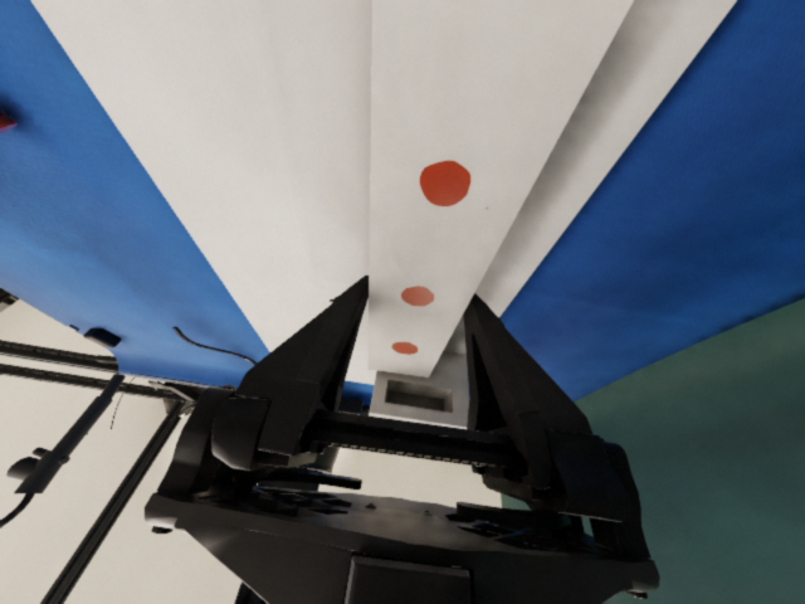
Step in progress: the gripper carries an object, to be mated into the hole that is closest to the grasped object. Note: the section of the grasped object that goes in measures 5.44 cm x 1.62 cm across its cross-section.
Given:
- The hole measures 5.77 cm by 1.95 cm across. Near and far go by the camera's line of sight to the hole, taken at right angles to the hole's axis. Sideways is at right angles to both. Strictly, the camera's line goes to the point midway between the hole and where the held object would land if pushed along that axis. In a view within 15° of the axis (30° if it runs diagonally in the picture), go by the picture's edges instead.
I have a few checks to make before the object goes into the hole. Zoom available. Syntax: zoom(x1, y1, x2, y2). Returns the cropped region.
zoom(220, 90, 580, 450)
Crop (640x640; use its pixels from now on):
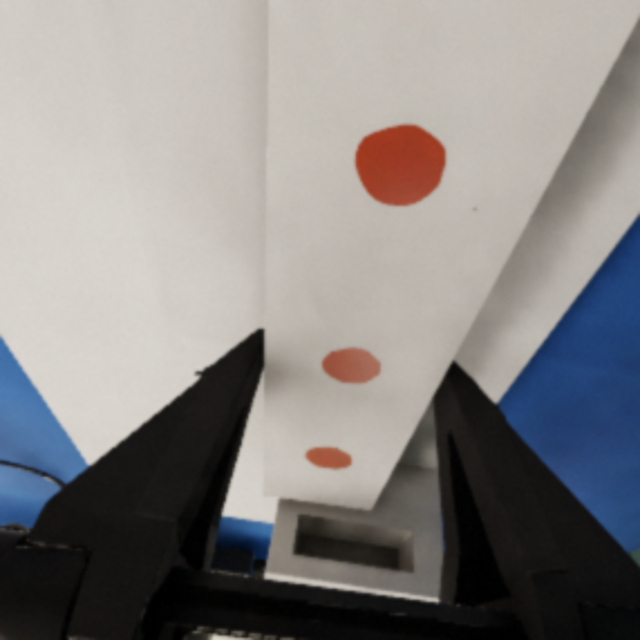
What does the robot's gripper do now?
Move the object 27 mm to the right and 17 mm toward the viewer. Then slide it straight in.
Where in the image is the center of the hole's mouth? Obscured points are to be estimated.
(354, 542)
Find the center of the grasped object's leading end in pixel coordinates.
(318, 487)
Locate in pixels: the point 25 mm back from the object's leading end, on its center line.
(324, 466)
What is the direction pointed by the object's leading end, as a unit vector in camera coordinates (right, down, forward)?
[-0.12, 0.61, 0.79]
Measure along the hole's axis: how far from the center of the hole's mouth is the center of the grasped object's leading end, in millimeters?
Unclear at this size: roughly 0 to 13 mm. A closer look would settle it.
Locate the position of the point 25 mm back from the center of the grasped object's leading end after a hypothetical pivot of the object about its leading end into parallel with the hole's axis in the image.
(325, 465)
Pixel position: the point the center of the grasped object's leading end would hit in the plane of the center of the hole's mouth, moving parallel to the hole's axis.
(318, 490)
